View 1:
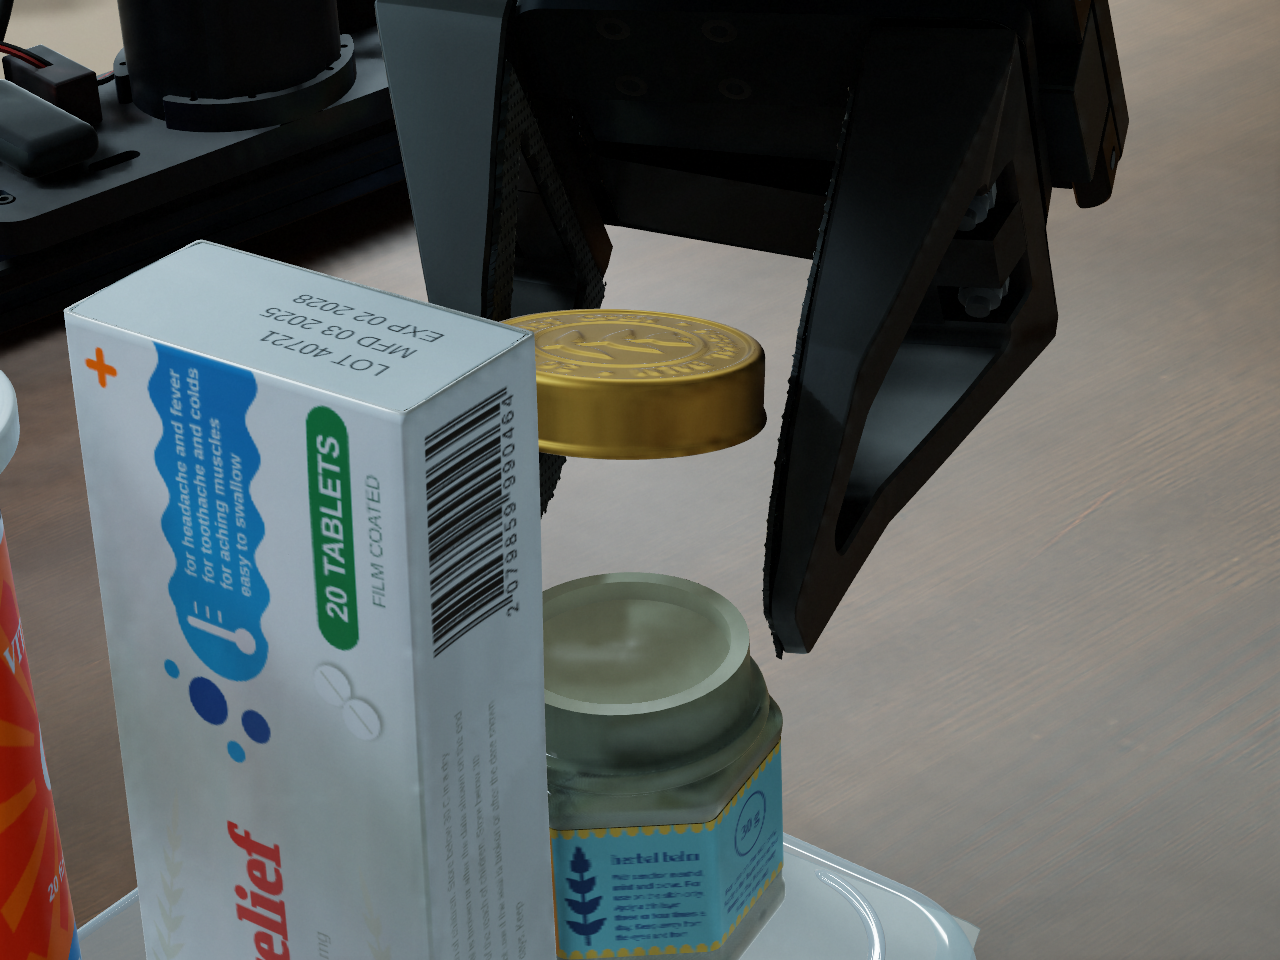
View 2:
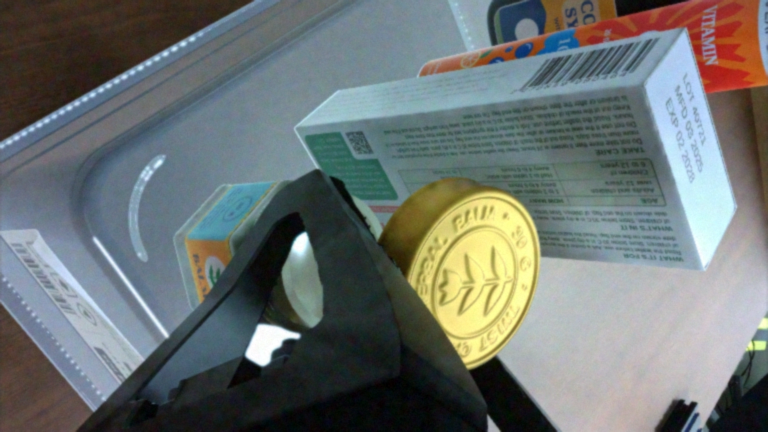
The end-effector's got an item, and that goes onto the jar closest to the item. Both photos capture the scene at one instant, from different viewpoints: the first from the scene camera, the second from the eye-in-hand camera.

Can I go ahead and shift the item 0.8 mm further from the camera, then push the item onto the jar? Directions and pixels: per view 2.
No. Tilt the item's tail end 13° toward the top of the picture and 7° further from the camera, pivoting on its leading end. Then make that move, and push it straight on.
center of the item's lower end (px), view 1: [615, 418]
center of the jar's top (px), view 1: [622, 640]
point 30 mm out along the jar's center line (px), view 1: [611, 455]
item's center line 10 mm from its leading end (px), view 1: [617, 345]
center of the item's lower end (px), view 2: [443, 269]
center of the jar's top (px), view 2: [338, 261]
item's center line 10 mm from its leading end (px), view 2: [476, 282]
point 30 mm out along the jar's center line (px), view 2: [426, 267]
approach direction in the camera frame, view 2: [-0.70, 0.00, 0.71]
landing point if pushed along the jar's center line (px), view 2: [336, 261]
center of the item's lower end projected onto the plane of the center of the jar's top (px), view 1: [627, 639]
